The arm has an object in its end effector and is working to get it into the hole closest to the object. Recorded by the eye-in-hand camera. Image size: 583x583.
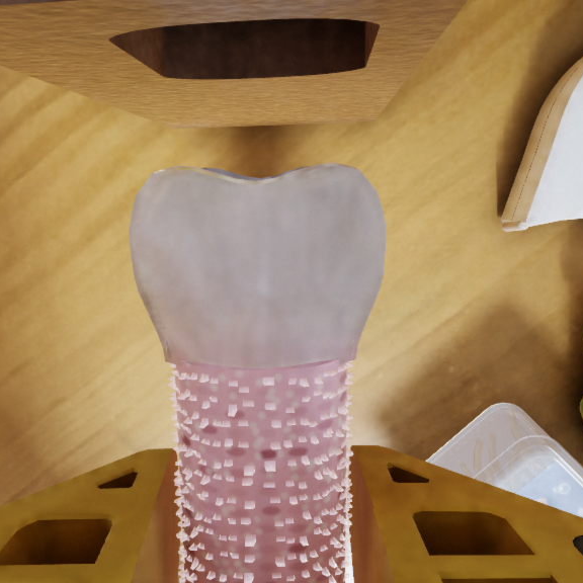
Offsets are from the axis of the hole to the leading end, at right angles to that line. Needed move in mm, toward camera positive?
-2 mm
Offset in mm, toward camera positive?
2 mm
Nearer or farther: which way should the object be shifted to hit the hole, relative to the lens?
Farther
